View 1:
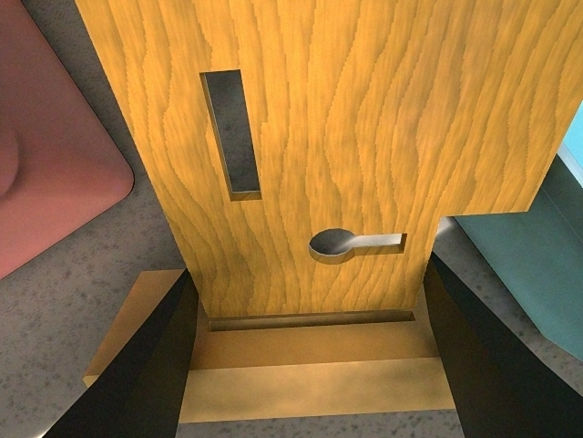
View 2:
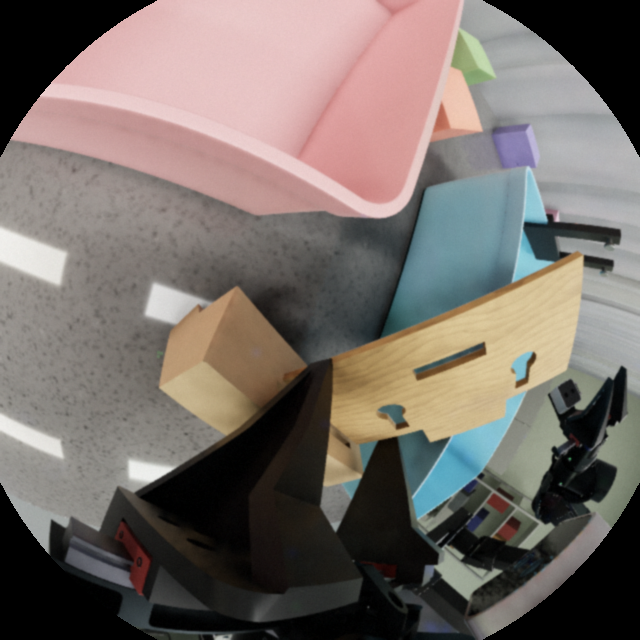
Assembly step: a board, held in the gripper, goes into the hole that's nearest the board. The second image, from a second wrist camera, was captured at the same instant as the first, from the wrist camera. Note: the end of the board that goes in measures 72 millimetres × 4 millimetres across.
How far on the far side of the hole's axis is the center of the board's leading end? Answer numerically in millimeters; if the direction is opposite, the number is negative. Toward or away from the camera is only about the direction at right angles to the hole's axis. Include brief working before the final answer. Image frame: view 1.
View 1: leading end at [310, 308], hole at [310, 321]
View 2: leading end at [326, 416], hole at [320, 422]
Let g be the gap along the axis, d the offset away from view 1's camera, and s the offset to the right in view 1
s ≈ -0.2 mm
In view 1 it looks 4.2 mm out along the axis: 0.67 g + 0.74 d = 4.2
In view 2 it looks -1.8 mm across the axis (down is positive): -0.78 d + 0.62 s = -1.8
Solving: g = 3.9 mm, d = 2.1 mm
Answer: 2.1

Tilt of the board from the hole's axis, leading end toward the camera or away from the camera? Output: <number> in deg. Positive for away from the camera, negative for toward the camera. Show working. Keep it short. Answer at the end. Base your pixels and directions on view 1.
If it were straight, the board would be seen about 44° from end-on
It's seen about 34° from end-on
Its rear end leans 44 - 34 = 10° toward the camera, so its leading end points away from the camera
Answer: 10

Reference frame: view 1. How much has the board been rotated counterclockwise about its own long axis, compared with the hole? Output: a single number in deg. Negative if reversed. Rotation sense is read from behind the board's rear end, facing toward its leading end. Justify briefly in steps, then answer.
Across its leading end, its midline runs from [209, 313] to [413, 303]
Matched to the hole, that would run from [209, 316] to [412, 300]
So it's rolled about 2° clockwise
Answer: -2

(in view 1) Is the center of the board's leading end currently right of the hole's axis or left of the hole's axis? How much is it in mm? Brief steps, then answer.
Leading end at [310, 308], hole at [310, 321]
Gap along the axis ≈ 3.9 mm
Pushed straight in, it lands at [310, 316]
Its miss has a component of 0.4 px left
Scale that way ≈ 2.82 px/mm
Offset = 0.4 / 2.82 = 0.1 mm
Answer: 0.1 mm left
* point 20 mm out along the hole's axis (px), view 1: [309, 277]
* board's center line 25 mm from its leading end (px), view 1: [306, 260]
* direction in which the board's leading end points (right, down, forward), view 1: [0.08, 0.76, 0.65]
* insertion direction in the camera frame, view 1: [0.05, 0.86, 0.51]
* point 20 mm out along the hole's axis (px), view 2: [355, 409]
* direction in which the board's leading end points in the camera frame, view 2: [-0.84, 0.37, 0.40]
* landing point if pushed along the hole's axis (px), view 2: [319, 418]
